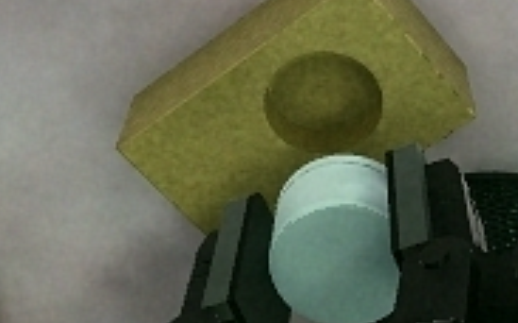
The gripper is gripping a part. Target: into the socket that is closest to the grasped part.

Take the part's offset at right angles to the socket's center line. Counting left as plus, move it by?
5.4 mm
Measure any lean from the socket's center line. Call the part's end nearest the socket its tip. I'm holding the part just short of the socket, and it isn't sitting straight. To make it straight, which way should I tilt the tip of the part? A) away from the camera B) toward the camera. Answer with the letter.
B
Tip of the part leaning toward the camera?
No
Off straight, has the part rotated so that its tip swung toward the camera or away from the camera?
Away from the camera
